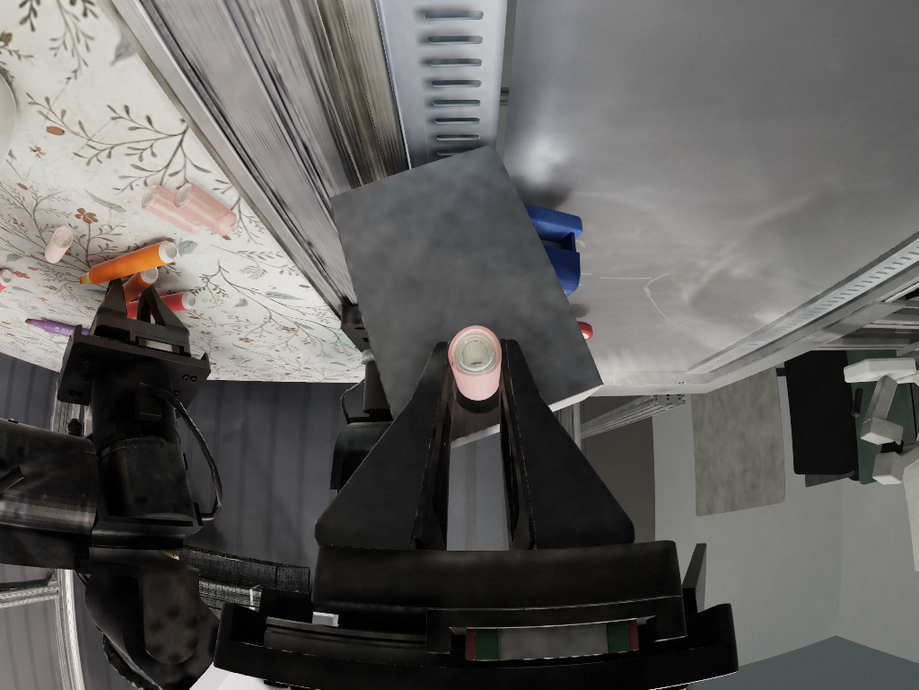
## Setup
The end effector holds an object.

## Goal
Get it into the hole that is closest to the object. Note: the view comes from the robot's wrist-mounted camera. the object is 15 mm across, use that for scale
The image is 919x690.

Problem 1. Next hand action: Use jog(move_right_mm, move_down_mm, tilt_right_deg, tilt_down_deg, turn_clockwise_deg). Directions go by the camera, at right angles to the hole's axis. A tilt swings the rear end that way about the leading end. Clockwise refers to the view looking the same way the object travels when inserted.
jog(0.4, 2.5, 1, 1, 0)
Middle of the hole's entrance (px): (479, 386)
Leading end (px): (478, 378)
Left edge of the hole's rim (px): (452, 387)
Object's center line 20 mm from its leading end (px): (476, 364)
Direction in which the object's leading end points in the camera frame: [0.06, 0.28, 0.96]
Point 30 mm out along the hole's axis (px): (478, 368)
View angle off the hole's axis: 10°
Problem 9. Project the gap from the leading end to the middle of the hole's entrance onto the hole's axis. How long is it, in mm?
Hard to tell when looking along the axis: probably 0 to 4 mm. A side view would settle it.
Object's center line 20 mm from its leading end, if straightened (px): (477, 366)
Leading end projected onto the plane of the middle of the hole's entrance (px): (478, 379)
